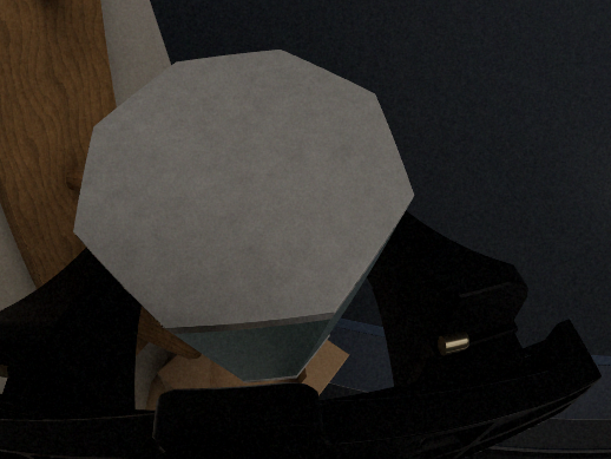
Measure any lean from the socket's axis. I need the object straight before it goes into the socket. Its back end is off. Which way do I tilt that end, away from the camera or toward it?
Away from the camera.
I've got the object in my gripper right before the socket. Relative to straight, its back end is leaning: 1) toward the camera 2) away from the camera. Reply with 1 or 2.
1
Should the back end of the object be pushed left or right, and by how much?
Right, 4°
